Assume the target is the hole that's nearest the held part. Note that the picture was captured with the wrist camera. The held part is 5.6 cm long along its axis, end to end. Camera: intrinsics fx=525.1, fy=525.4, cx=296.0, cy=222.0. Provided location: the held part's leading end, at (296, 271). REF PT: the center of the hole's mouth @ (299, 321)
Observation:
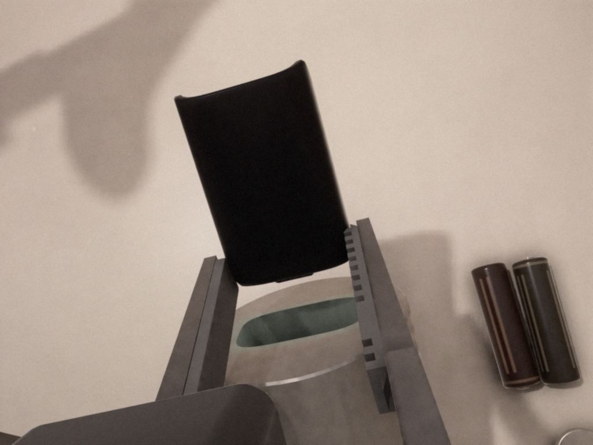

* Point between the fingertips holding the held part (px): (290, 258)
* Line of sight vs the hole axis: 66.4°
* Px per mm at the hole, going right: 3.3
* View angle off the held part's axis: 71.1°
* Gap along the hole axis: 16.1 mm
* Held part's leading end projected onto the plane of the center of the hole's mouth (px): (311, 321)
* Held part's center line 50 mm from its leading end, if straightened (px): (247, 100)
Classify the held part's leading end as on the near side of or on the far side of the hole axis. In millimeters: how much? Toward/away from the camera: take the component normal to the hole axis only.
Near side, 2.6 mm
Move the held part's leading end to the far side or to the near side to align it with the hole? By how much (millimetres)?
Far side, 2.6 mm
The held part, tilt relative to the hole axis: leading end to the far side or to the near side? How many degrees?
Far side, 0.5°
